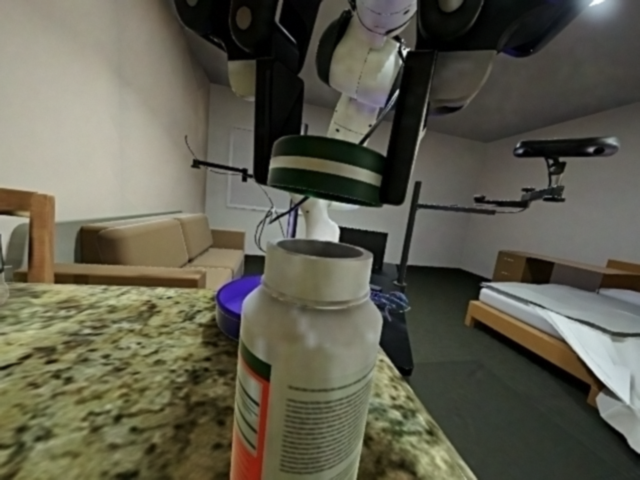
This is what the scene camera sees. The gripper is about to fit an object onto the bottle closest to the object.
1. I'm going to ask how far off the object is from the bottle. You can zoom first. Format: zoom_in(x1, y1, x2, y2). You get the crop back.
zoom_in(220, 130, 430, 340)
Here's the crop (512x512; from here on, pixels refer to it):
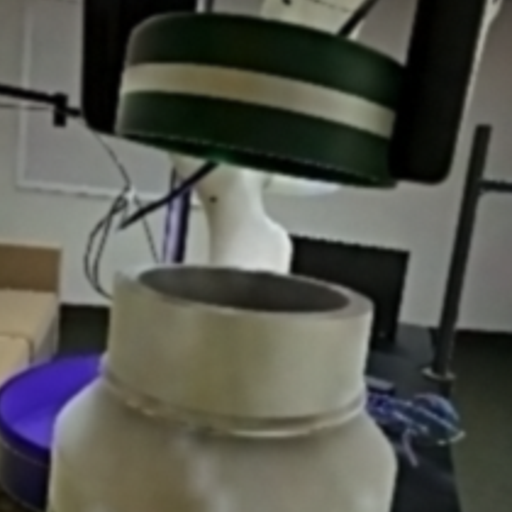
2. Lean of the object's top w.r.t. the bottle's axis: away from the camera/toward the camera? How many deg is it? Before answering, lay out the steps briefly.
If it were straight, the object would be seen about 93° from end-on
It's seen about 94° from end-on
Its top leans 94 - 93 = 1° away from the camera, so its lower end points toward the camera
Answer: away, 1°
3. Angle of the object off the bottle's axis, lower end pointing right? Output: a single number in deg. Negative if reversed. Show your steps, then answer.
Lower end at [256, 163]
10 mm back along its center line: [269, 92]
If it were straight, that would be at [264, 91]
The difference has a component of 5.0 px right
At about 7.16 px/mm, that's 5.0 / 7.16 = 0.7 mm
Its top leans asin(0.7 / 10) = 4° that way, so its lower end points left
Answer: -4
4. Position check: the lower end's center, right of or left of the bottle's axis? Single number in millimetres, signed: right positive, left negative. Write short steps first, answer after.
Lower end at [256, 163], bottle at [244, 286]
Gap along the axis ≈ 17.8 mm
Pushed straight on, it lands at [241, 285]
Its miss has a component of 2.6 px left
Scale that way ≈ 6.79 px/mm
Offset = 2.6 / 6.79 = 0.4 mm
Answer: -0.4
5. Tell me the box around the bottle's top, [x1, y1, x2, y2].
[115, 263, 374, 319]
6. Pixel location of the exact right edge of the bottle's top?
[371, 301]
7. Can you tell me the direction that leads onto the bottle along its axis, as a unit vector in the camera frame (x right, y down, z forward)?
[-0.12, 0.98, 0.15]
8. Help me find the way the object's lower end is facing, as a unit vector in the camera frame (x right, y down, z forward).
[-0.19, 0.97, 0.13]
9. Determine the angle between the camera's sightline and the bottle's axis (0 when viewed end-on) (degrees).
80°
